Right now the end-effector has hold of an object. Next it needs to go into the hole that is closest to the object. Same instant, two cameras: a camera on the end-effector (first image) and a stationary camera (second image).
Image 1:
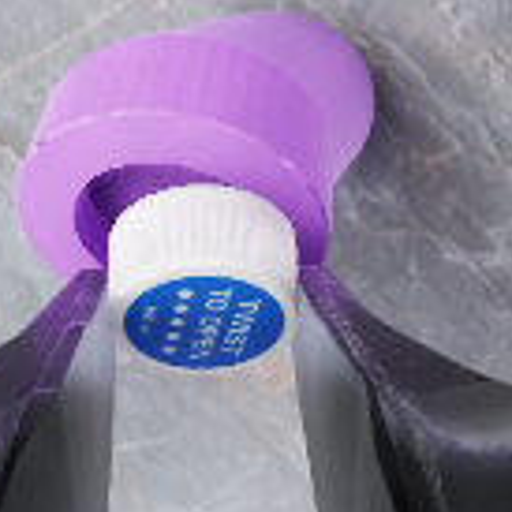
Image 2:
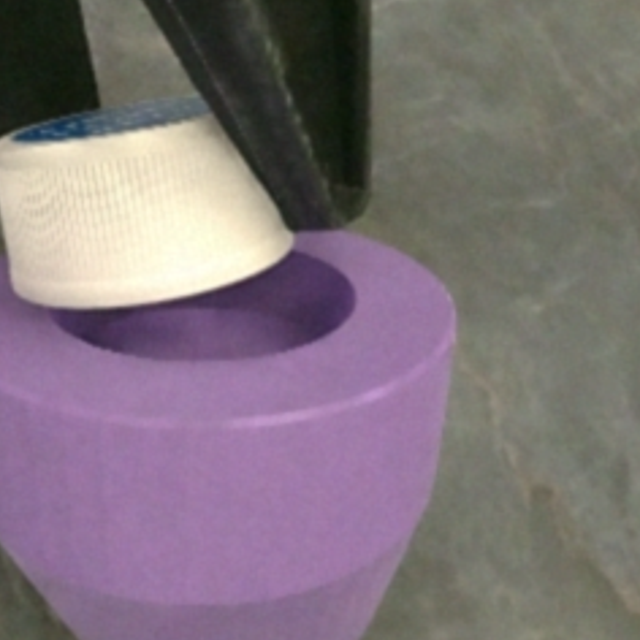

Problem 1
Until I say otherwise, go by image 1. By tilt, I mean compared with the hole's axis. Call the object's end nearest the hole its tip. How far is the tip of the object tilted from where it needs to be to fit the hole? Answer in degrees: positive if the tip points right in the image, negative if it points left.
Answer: -9.1°
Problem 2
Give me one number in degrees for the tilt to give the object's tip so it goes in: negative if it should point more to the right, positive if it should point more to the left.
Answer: -9.1°
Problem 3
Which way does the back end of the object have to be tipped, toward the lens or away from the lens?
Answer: Away from the lens
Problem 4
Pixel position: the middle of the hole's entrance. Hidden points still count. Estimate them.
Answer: (168, 233)
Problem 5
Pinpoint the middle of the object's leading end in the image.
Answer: (202, 249)
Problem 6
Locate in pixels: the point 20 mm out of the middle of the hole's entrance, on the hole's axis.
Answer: (147, 330)
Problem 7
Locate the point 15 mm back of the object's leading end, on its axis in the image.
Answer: (204, 322)
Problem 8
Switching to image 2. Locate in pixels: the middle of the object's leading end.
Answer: (152, 258)
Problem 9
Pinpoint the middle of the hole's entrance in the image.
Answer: (200, 290)
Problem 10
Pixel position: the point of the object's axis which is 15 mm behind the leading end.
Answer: (128, 121)
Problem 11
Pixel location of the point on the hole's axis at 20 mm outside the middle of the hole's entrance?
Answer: (197, 102)
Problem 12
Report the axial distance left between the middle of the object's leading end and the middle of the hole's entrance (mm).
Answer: 2.5 mm
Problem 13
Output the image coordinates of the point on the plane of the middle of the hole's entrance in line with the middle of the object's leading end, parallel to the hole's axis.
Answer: (153, 279)
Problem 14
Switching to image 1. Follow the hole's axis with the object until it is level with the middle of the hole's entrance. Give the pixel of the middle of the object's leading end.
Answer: (204, 237)
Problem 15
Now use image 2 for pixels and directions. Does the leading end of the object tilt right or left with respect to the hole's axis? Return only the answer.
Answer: Right
